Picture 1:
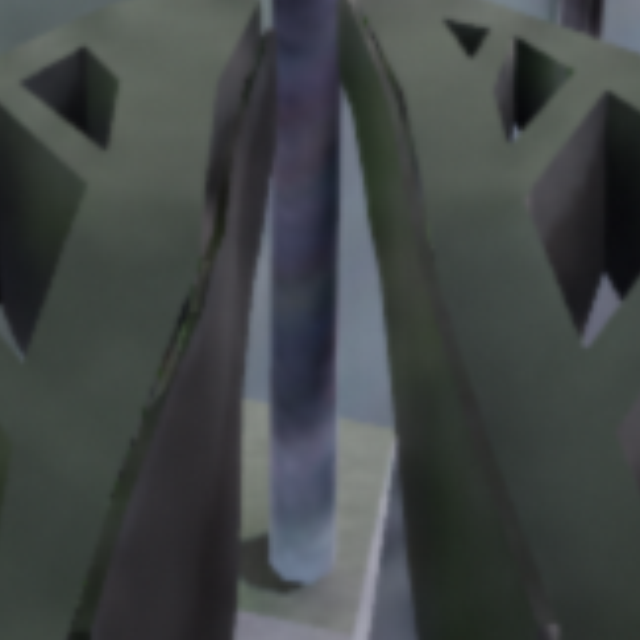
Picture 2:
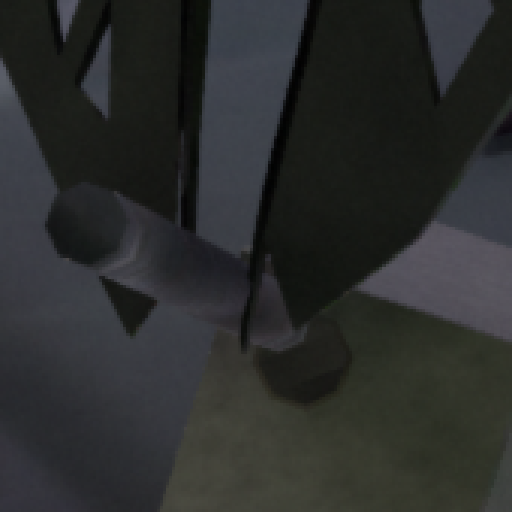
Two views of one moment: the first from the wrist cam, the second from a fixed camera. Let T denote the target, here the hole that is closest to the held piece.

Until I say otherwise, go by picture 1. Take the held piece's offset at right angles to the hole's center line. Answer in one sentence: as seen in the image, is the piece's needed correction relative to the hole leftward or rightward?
Its needed correction is leftward.

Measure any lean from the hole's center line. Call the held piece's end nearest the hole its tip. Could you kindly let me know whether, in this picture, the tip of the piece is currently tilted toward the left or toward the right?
The tip is tilted toward the right.

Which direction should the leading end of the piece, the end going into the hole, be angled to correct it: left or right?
left

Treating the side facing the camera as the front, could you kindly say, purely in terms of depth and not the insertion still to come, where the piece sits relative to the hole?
In front of it

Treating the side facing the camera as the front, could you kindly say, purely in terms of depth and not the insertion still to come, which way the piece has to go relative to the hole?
Toward the back

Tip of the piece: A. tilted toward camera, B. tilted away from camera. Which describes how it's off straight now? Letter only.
B

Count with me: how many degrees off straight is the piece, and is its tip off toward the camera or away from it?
9 degrees, away from the camera.

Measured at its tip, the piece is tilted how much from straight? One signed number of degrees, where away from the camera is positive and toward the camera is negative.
+9°
